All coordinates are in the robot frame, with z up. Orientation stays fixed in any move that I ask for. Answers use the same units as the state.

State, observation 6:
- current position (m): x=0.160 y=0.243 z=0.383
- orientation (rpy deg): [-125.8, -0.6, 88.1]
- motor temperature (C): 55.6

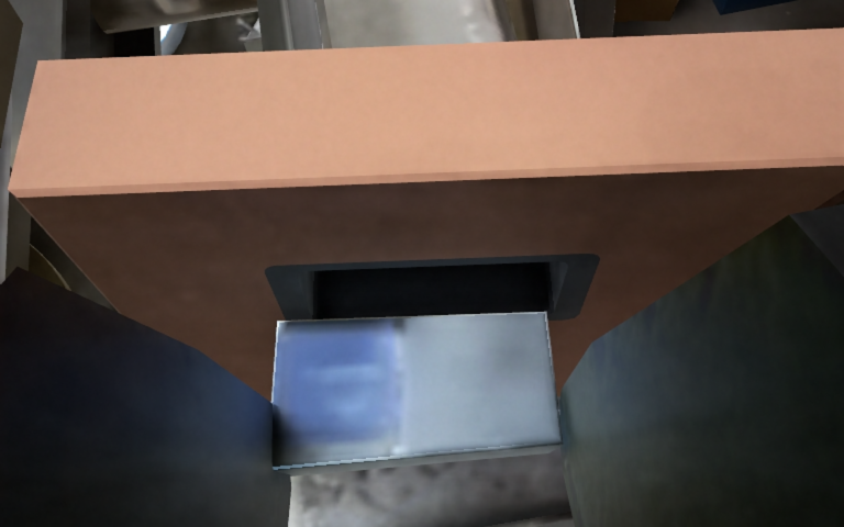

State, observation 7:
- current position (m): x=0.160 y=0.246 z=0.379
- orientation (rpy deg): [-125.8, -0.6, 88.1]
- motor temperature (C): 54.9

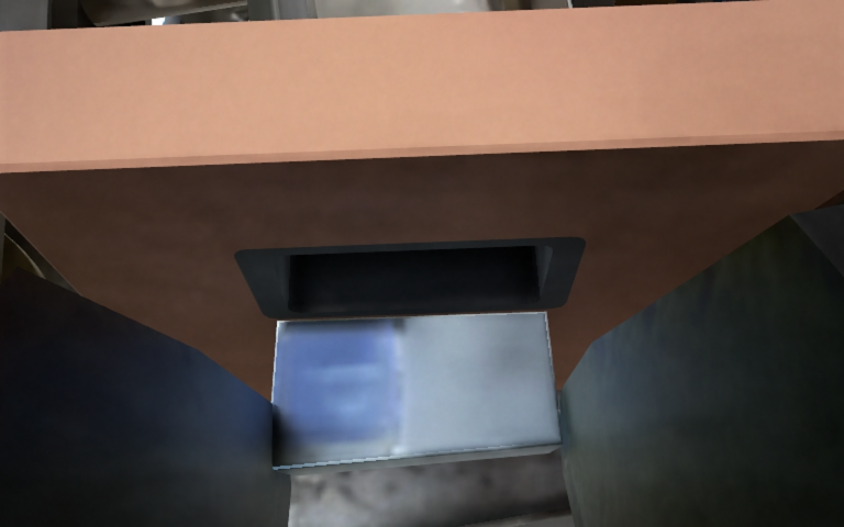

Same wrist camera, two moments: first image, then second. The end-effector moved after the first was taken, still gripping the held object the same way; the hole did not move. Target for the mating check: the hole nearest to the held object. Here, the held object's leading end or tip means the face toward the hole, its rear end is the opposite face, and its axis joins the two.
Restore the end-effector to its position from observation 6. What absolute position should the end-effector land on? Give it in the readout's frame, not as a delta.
x=0.160 y=0.243 z=0.383
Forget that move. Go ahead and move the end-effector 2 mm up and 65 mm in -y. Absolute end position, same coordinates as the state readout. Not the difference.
x=0.160 y=0.181 z=0.381
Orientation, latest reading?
[-125.8, -0.6, 88.1]
